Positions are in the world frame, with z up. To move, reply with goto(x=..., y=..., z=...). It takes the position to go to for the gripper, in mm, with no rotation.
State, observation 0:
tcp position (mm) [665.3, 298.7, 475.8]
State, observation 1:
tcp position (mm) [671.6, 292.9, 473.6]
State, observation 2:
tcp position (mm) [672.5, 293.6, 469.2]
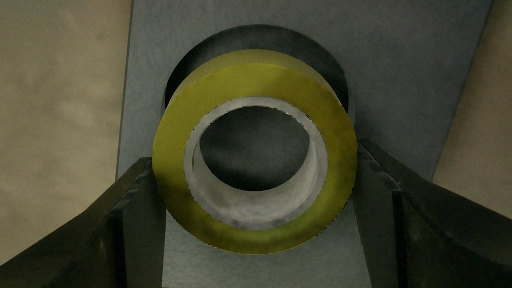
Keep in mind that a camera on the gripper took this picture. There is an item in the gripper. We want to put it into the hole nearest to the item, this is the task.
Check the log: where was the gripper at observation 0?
[665.3, 298.7, 475.8]
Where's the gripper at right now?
[672.5, 293.6, 469.2]
